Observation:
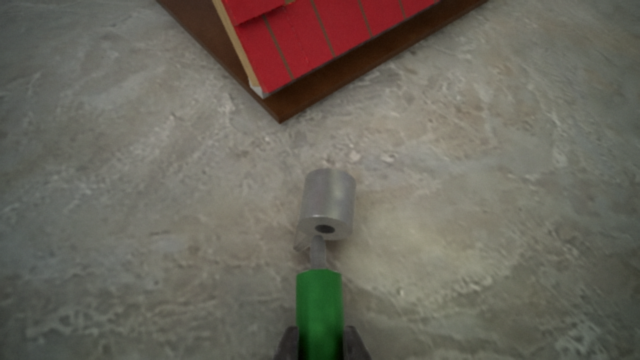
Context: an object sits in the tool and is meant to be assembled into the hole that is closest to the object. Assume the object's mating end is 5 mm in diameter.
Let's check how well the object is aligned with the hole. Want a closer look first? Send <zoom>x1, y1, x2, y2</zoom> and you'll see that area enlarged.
<zoom>250, 210, 380, 340</zoom>
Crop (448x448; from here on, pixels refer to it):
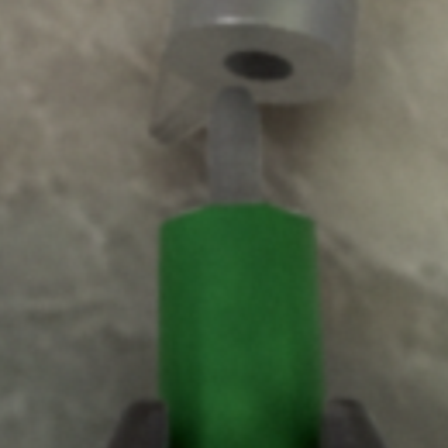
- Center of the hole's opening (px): (258, 66)
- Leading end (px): (233, 90)
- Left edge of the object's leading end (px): (212, 90)
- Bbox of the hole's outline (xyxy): [223, 50, 293, 81]
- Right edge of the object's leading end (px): (254, 90)
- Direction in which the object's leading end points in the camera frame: [-0.03, -0.85, 0.53]
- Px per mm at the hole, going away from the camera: 4.1
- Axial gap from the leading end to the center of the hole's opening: 2.7 mm
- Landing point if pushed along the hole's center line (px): (236, 65)
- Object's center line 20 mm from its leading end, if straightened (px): (206, 299)
